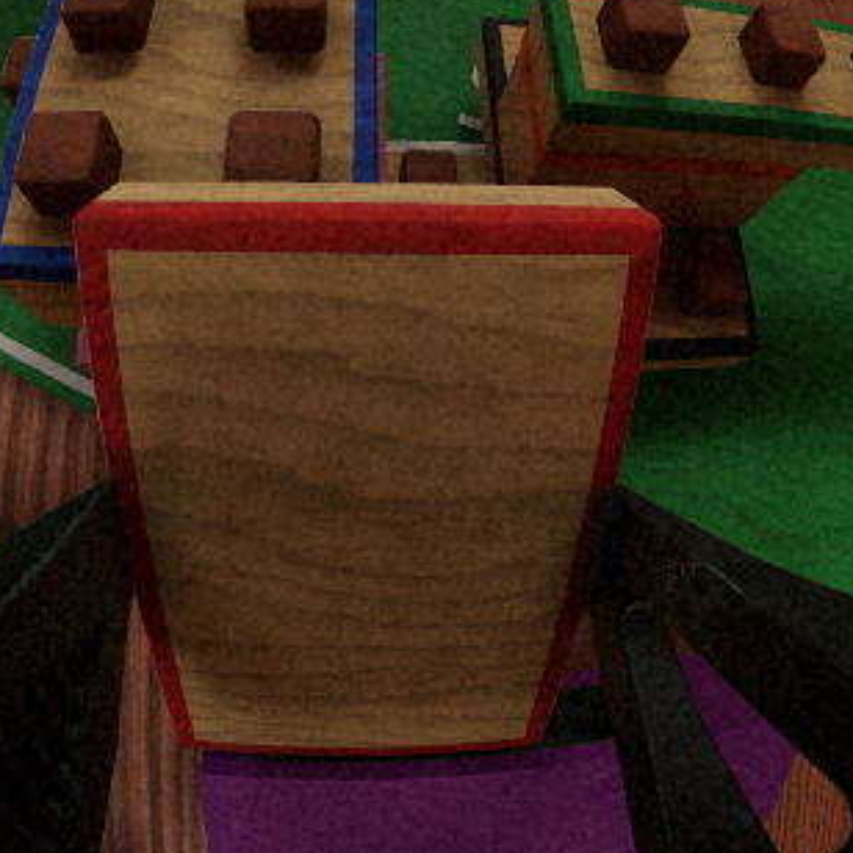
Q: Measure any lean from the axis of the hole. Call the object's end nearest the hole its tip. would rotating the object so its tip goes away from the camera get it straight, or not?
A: no
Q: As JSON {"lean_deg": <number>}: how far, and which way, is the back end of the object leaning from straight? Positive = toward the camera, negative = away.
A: {"lean_deg": 16}
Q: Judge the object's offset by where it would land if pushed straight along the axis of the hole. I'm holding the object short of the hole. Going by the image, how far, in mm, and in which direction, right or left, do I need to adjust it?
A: 18 mm, right
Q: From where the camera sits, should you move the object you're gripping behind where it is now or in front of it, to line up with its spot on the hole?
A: Behind
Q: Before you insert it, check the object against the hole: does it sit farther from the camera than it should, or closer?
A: Closer
